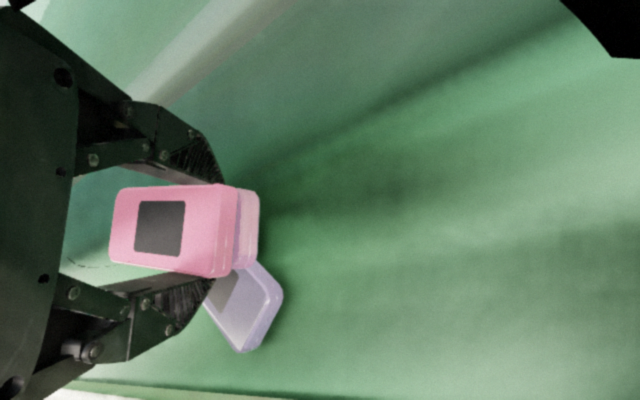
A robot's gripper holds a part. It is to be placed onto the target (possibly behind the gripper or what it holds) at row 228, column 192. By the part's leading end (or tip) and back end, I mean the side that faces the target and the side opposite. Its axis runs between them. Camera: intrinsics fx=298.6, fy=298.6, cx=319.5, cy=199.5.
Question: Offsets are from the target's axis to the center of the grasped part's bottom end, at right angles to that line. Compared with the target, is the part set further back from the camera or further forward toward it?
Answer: Further forward
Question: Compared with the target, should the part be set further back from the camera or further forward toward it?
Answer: Further back
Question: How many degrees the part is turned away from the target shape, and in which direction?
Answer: 2° clockwise
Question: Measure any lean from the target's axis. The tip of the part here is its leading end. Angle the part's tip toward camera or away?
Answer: toward
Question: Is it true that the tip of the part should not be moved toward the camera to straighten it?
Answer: No
